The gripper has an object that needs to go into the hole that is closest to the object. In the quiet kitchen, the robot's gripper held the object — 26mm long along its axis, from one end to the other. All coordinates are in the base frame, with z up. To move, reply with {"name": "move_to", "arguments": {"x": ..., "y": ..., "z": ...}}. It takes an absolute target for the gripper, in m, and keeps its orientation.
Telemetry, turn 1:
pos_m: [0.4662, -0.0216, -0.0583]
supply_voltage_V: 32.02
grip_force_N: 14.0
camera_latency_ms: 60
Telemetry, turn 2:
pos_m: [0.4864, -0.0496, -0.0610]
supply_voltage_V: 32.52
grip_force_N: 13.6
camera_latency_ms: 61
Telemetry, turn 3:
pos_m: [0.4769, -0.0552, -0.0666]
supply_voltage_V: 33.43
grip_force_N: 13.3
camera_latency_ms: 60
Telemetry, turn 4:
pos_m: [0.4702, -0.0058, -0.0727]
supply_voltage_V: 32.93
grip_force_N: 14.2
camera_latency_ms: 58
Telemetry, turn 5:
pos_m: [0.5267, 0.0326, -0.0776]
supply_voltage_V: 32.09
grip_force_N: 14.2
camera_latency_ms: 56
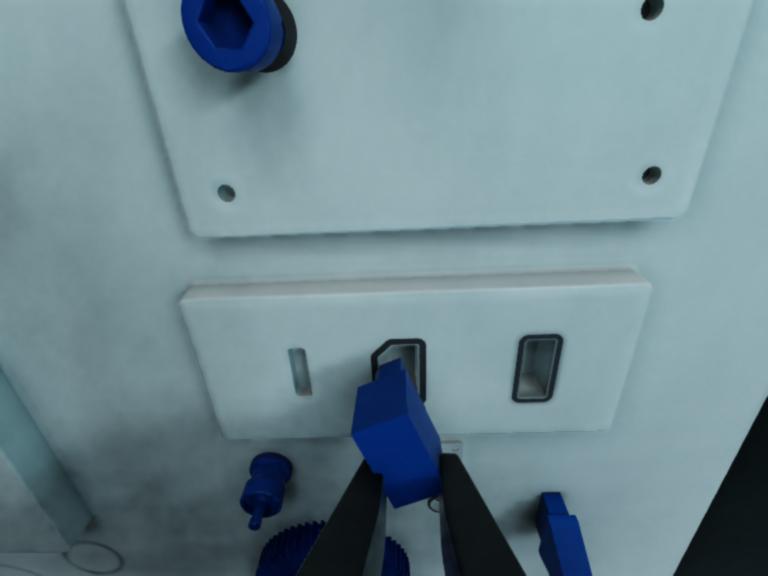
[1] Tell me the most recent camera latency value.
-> 56 ms
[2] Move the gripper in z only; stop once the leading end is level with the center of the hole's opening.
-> {"name": "move_to", "arguments": {"x": 0.5267, "y": 0.0326, "z": -0.0830}}
